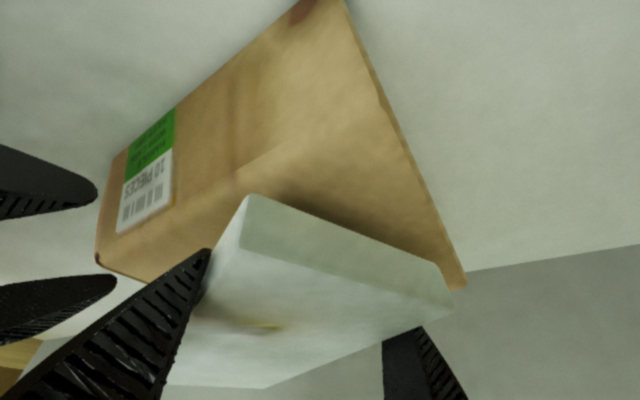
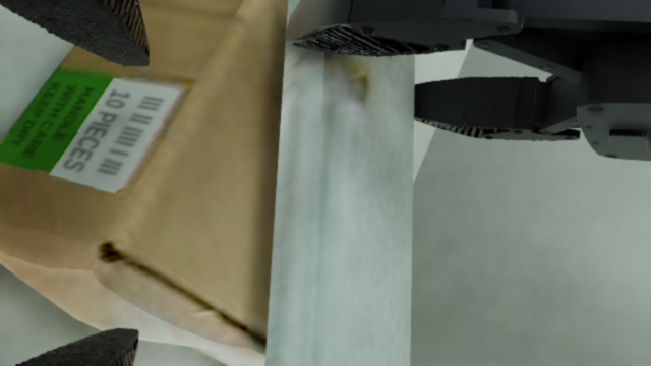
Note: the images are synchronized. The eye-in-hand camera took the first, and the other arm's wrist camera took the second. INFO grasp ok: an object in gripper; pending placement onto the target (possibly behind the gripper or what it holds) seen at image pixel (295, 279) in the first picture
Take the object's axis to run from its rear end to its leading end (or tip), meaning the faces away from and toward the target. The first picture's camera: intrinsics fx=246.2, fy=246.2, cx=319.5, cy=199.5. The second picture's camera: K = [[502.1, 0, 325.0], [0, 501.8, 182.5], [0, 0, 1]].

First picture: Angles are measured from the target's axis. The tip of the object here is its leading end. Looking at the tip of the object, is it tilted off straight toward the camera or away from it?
Away
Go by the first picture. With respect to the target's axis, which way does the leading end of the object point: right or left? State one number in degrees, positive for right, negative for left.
-2
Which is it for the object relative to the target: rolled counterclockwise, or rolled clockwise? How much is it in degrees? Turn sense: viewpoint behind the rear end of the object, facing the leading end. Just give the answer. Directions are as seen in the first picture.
24° counterclockwise
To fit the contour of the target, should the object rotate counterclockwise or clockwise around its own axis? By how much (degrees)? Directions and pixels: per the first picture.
24° clockwise
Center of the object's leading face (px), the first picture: (263, 314)
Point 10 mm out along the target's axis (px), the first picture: (294, 294)
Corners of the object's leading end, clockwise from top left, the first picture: (250, 188), (437, 262), (268, 357), (155, 346)
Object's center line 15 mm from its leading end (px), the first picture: (260, 342)
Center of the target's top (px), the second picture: (315, 176)
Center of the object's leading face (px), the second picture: (334, 186)
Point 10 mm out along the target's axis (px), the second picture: (331, 176)
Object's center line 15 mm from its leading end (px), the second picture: (361, 184)
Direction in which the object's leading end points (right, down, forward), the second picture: [-0.84, 0.06, 0.55]
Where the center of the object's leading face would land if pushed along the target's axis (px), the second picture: (296, 186)
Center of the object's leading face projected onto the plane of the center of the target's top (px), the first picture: (268, 278)
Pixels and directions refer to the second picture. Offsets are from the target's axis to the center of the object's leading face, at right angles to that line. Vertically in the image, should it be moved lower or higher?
Higher
